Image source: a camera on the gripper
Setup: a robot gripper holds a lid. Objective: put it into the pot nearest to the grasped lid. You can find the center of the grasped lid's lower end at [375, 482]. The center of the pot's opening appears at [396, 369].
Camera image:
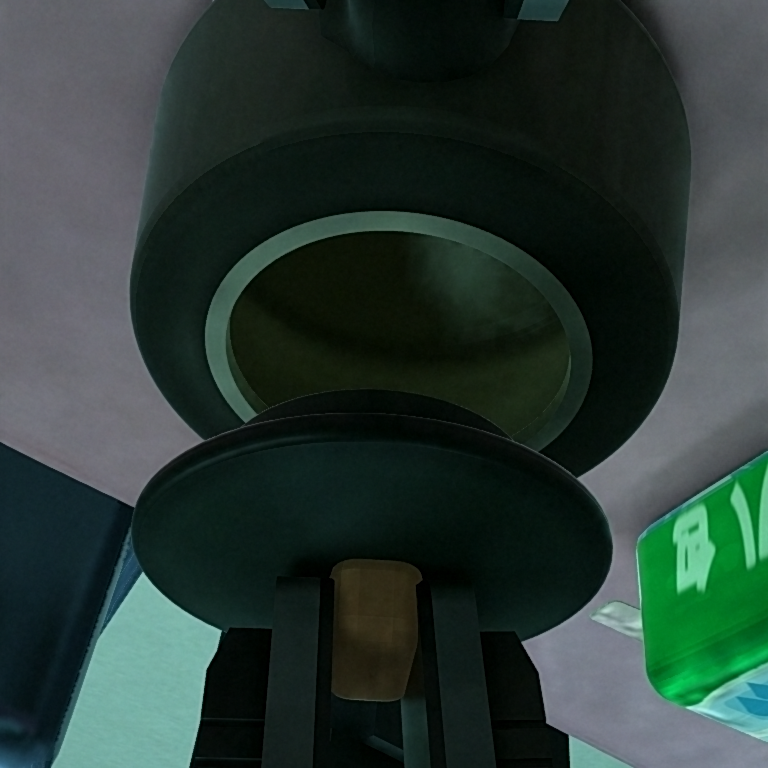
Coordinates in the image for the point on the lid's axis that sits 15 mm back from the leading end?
[369, 583]
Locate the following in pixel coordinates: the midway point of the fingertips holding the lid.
[369, 667]
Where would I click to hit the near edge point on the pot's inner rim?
[413, 231]
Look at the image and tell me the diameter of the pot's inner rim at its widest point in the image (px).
345
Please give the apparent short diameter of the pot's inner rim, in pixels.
243
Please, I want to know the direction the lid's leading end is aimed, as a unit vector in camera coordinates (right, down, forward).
[0.04, -0.78, 0.62]
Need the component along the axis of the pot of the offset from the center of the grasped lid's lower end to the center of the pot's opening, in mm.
24.4
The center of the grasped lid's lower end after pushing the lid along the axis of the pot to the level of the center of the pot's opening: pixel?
[391, 357]
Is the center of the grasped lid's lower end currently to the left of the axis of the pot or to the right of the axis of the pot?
left
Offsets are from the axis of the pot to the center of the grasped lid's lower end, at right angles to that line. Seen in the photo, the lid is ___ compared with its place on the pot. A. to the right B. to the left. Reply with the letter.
B
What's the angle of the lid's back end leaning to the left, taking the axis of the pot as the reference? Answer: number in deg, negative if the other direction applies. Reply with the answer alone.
-4
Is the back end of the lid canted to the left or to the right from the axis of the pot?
right
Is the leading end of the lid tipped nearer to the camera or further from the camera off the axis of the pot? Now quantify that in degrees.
4 deg nearer
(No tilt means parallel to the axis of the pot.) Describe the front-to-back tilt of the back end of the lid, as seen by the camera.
Leaning away from the camera
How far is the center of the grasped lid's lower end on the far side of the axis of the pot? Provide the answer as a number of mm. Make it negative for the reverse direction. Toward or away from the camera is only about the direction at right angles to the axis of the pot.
-2.5
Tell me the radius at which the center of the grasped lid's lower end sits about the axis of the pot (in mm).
2.7
